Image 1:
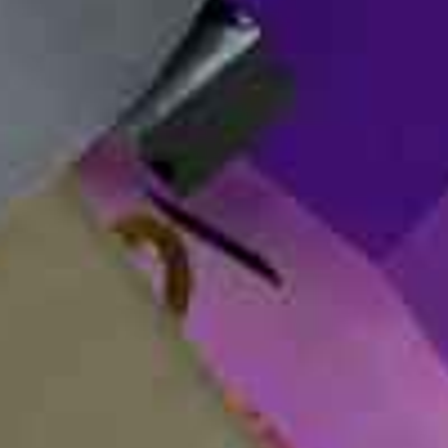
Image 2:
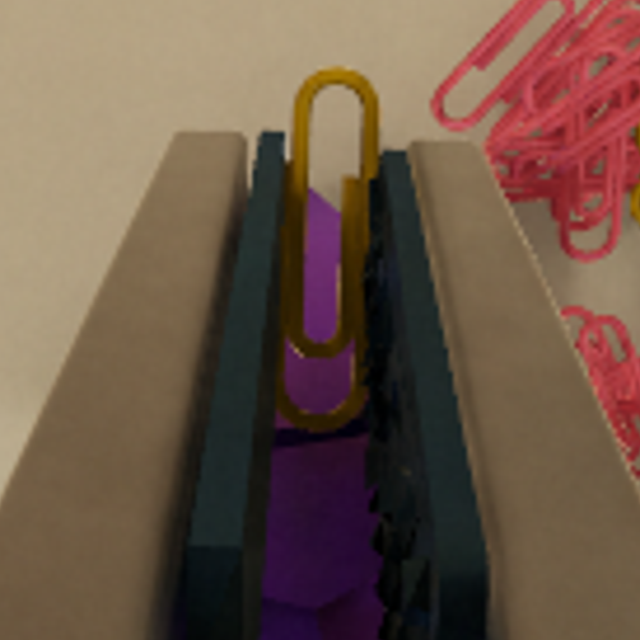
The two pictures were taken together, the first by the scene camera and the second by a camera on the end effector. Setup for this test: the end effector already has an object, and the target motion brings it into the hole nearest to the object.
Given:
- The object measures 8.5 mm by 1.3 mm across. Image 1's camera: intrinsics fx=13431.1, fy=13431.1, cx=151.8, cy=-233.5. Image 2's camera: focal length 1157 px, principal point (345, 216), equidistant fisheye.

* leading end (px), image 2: (316, 432)

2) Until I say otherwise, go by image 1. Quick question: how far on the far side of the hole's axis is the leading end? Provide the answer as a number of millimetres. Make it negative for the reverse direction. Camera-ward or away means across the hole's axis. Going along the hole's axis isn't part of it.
-1.0

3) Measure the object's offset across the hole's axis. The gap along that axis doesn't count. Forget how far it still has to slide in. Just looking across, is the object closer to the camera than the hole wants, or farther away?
closer
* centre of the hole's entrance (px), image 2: (310, 433)
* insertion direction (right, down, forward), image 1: [0.65, -0.73, 0.23]
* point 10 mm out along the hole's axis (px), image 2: (287, 328)

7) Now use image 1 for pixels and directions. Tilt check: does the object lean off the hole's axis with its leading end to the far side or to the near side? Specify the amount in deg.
near side, 23 degrees

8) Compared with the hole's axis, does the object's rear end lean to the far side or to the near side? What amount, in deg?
far side, 23 degrees
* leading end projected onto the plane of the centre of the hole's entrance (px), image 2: (318, 445)
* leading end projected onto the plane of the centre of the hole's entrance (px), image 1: (190, 211)
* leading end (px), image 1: (174, 229)
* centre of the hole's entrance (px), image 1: (213, 237)
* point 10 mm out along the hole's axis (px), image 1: (87, 380)
